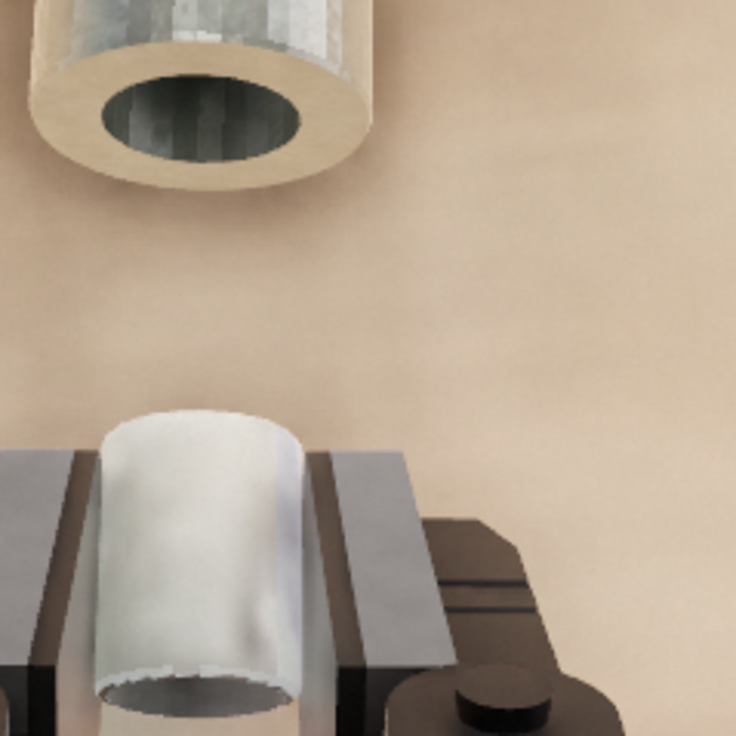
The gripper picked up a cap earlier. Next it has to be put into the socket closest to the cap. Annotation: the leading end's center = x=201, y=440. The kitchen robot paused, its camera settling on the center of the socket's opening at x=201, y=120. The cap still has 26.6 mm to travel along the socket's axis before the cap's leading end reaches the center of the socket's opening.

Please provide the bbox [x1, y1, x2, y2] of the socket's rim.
[100, 74, 301, 162]
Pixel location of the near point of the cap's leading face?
x=203, y=405
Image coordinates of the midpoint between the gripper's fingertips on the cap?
x=201, y=620
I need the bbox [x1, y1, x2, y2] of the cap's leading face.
[100, 405, 302, 472]
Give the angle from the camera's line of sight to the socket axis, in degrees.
63.9°
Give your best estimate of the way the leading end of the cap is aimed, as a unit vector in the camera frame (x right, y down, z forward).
[0.01, -0.91, 0.42]
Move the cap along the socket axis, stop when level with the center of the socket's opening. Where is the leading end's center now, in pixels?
x=211, y=109
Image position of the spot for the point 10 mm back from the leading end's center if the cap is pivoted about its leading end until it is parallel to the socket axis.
x=197, y=576
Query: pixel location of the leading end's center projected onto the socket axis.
x=190, y=448
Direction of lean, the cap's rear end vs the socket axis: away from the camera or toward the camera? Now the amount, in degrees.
toward, 1.1°
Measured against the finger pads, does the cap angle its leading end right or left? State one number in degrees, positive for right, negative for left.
0.4
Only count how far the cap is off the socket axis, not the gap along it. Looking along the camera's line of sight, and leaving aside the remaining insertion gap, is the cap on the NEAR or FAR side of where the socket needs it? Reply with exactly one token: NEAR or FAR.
NEAR
